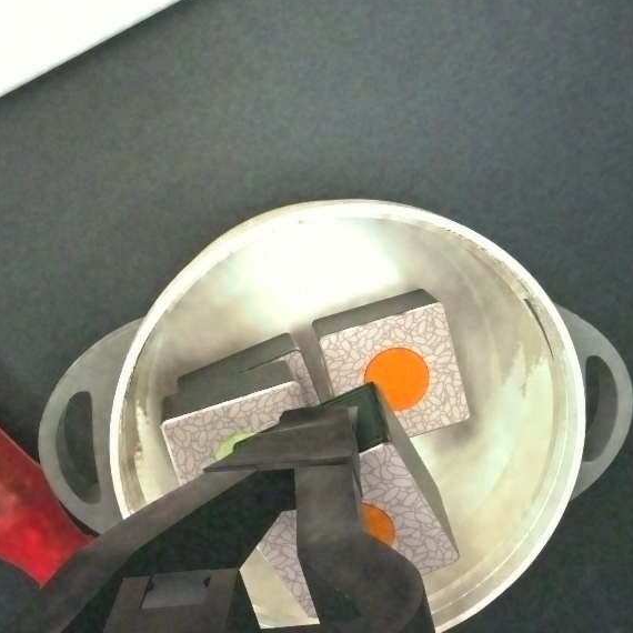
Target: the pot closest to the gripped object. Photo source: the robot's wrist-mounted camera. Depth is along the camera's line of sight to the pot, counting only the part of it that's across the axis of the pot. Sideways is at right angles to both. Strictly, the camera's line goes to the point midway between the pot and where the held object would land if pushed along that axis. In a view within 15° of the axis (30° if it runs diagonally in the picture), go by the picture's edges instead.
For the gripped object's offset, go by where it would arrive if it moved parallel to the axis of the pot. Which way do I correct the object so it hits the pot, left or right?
right

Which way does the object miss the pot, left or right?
left

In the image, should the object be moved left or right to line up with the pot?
Right

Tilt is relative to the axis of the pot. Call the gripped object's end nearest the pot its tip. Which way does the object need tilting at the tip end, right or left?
Left

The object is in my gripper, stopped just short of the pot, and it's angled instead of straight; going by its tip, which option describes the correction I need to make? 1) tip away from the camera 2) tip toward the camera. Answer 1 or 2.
1
